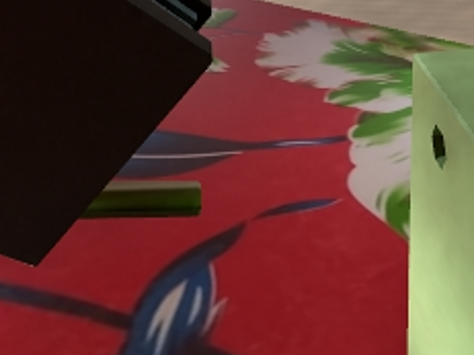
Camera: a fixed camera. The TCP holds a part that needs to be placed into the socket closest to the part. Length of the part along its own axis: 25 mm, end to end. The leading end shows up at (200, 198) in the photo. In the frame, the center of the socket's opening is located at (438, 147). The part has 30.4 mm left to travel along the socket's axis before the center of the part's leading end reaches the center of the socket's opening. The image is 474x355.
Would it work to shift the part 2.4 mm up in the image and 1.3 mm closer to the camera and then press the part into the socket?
No. Swing the part's back end 8 deg down in the image and 5 deg farther from the camera, pivoting on its leading end. Then make that move, and push it straight in.
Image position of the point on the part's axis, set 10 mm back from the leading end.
(107, 199)
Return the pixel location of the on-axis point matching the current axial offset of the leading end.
(197, 179)
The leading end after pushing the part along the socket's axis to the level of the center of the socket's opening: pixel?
(438, 165)
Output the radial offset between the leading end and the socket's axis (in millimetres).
2.8
